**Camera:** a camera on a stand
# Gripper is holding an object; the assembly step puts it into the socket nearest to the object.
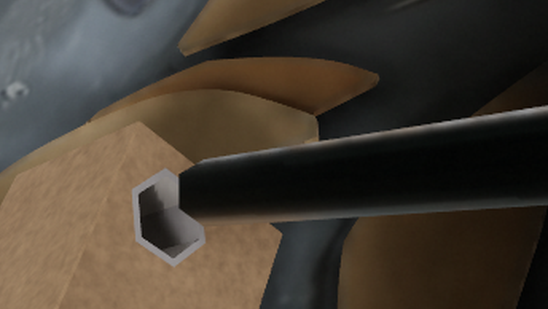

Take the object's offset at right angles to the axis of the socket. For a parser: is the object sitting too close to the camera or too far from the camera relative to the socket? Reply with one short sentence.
It is too close to the camera.
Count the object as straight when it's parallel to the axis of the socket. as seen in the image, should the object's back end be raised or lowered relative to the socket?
it should be raised.
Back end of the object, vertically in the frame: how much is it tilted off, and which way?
7°, down
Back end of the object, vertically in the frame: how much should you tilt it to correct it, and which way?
7°, up
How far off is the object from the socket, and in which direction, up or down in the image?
1.7 mm up
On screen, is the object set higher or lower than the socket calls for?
higher
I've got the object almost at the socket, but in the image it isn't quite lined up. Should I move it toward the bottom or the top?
bottom
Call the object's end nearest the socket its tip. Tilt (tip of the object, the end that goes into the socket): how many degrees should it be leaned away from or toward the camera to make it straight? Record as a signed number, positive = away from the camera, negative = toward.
-9°
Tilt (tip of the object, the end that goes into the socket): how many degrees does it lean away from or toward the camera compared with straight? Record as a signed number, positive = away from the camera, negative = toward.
9°
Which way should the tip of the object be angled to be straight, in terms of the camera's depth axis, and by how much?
Toward the camera, 9°
